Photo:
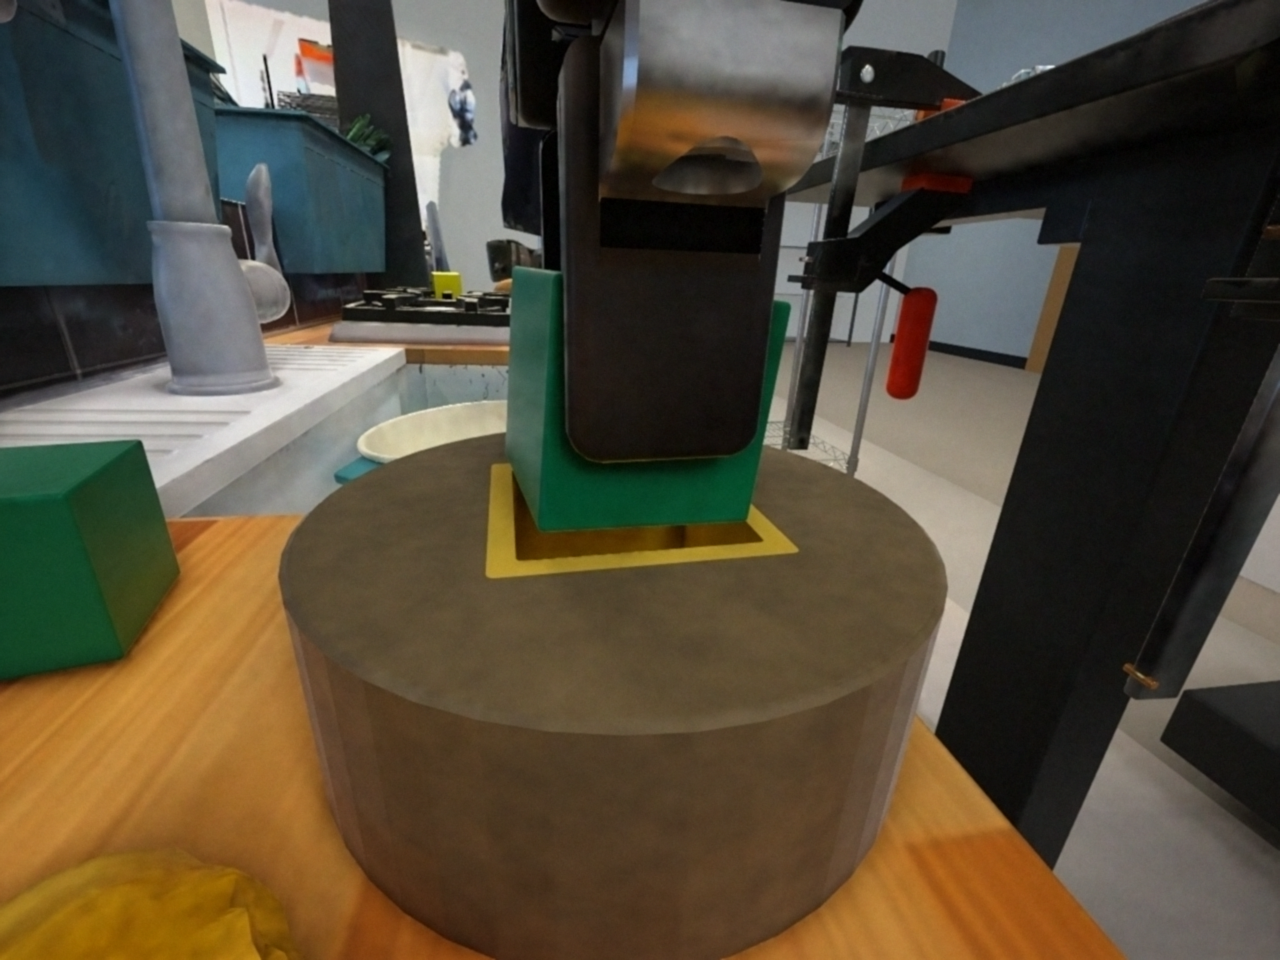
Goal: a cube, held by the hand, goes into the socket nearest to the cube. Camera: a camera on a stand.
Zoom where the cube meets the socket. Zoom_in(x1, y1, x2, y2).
zoom_in(350, 300, 770, 720)
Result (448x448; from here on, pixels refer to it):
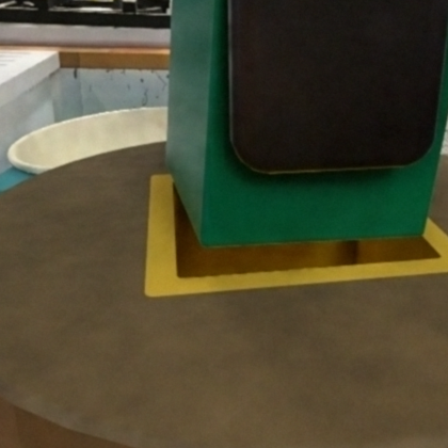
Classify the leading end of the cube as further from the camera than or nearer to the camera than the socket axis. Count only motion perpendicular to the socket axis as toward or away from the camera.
Further
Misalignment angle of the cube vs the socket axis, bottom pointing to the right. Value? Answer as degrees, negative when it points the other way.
-5
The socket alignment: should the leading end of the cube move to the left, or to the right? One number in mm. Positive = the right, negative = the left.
1
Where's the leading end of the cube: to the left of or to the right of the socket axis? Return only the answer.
Left
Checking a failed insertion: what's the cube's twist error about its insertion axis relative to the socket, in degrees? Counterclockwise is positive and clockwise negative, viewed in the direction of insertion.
7°
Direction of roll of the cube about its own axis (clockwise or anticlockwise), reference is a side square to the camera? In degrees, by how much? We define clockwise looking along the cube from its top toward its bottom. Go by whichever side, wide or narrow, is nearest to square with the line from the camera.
21 degrees anticlockwise
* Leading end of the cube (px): (284, 198)
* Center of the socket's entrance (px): (290, 214)
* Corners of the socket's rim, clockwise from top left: (172, 181), (362, 173), (443, 258), (176, 279)
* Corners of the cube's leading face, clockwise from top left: (164, 165), (337, 165), (425, 238), (200, 250)
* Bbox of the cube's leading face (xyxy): [164, 165, 425, 250]
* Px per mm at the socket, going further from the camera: 2.8
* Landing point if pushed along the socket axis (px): (283, 209)
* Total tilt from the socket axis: 5 degrees
